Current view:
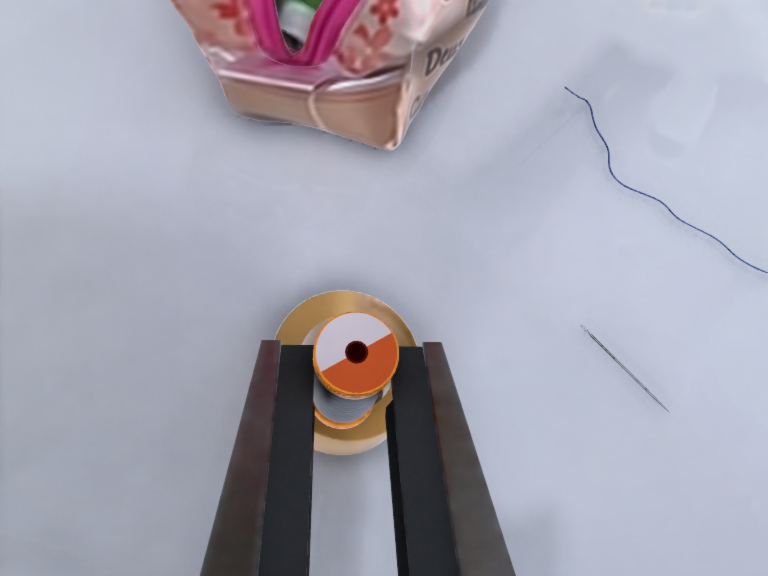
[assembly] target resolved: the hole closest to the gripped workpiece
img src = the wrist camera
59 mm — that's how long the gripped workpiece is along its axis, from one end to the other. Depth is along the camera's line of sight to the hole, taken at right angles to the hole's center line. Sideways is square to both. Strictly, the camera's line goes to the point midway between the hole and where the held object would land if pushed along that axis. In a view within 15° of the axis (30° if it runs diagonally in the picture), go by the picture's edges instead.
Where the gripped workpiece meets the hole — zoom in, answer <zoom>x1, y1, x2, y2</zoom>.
<zoom>160, 250, 440, 530</zoom>
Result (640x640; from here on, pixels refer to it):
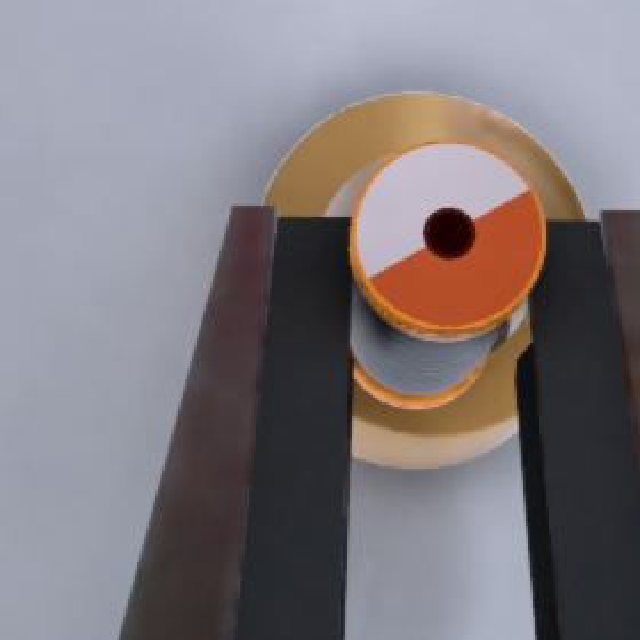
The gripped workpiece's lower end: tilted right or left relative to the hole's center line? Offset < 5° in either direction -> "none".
none
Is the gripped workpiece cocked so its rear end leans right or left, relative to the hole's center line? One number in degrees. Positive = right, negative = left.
-1.0
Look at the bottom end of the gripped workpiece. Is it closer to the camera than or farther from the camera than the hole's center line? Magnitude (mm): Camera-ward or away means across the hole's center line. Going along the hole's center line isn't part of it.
Closer, 12.4 mm
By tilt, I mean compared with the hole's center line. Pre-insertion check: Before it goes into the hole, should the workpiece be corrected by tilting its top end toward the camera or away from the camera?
Its top end should be tilted 6.4° away from the camera.
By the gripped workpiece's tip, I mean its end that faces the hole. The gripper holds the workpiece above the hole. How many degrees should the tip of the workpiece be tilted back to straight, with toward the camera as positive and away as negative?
+6.4°
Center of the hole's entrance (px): [426, 258]
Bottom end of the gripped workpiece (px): [415, 334]
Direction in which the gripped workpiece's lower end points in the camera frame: [-0.10, 0.28, 0.96]
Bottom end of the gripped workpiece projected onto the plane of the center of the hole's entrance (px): [406, 355]
